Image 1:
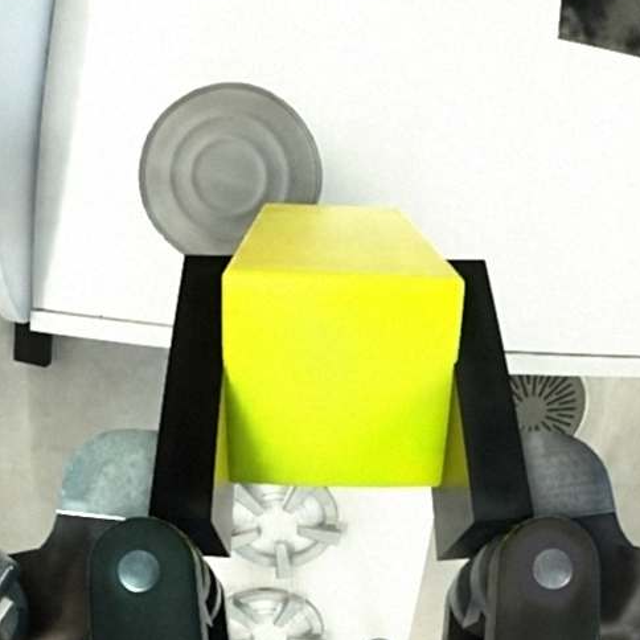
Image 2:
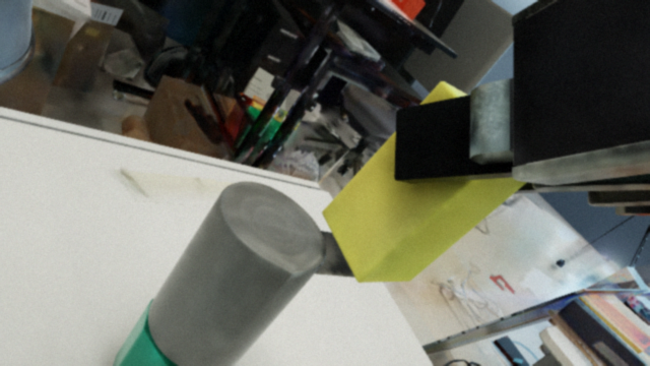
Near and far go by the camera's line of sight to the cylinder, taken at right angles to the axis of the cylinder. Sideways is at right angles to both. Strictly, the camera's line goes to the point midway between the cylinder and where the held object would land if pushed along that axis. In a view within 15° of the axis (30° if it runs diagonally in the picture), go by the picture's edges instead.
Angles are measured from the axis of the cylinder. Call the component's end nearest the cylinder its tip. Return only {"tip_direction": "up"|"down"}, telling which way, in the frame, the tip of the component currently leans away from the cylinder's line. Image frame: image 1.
{"tip_direction": "up"}

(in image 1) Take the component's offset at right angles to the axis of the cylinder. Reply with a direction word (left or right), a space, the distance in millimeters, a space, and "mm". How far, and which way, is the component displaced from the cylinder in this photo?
right 23.6 mm

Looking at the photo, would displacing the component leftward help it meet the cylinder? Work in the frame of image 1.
Yes

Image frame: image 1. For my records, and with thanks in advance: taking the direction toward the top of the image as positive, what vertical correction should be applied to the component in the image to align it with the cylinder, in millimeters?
+20.0 mm

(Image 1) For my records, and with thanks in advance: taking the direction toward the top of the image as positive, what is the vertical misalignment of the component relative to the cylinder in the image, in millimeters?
-20.0 mm
